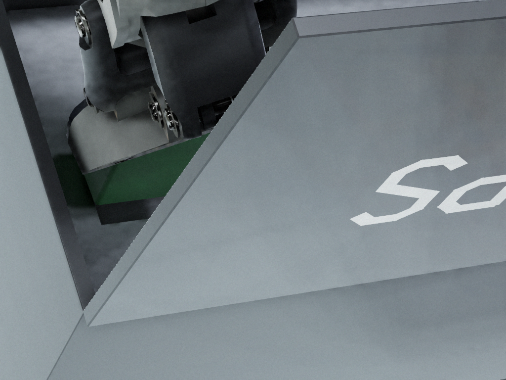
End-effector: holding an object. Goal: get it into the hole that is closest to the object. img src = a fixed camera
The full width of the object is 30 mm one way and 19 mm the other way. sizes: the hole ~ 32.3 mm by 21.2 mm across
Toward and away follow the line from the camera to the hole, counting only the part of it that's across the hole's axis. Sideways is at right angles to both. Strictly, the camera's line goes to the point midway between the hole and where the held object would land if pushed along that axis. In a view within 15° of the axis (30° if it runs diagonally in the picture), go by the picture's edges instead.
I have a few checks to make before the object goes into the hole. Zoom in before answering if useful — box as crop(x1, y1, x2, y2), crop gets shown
crop(0, 50, 250, 300)
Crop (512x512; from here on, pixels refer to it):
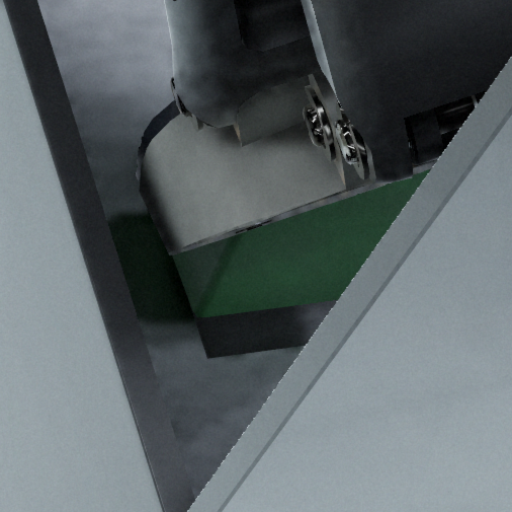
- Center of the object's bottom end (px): [274, 250]
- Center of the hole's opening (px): [296, 275]
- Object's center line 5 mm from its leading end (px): [285, 229]
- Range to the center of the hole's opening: 54.9 cm

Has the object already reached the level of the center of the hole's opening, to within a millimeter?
Yes
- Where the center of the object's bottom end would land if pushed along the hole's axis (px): [272, 254]
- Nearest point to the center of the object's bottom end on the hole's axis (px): [298, 271]

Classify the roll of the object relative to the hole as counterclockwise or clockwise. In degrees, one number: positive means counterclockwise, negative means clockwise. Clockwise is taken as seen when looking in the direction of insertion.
1

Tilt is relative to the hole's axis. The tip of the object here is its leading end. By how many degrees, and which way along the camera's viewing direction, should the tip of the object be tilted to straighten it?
3° away from the camera

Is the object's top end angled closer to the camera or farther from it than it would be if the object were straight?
It's angled farther from the camera.

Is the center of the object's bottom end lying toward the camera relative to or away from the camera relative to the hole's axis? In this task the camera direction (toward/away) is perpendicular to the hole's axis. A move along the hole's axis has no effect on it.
Away
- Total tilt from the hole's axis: 3°
